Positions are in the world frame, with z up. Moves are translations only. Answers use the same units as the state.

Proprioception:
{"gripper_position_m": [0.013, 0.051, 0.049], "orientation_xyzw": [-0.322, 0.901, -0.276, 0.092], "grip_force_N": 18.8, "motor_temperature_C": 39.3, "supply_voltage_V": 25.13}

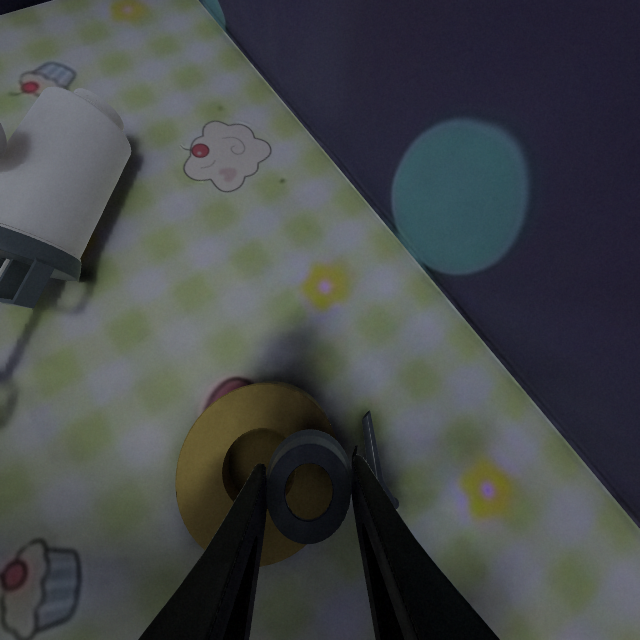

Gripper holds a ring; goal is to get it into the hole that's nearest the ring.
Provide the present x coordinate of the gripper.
0.013
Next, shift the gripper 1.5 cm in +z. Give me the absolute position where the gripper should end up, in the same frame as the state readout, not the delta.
[0.013, 0.051, 0.064]
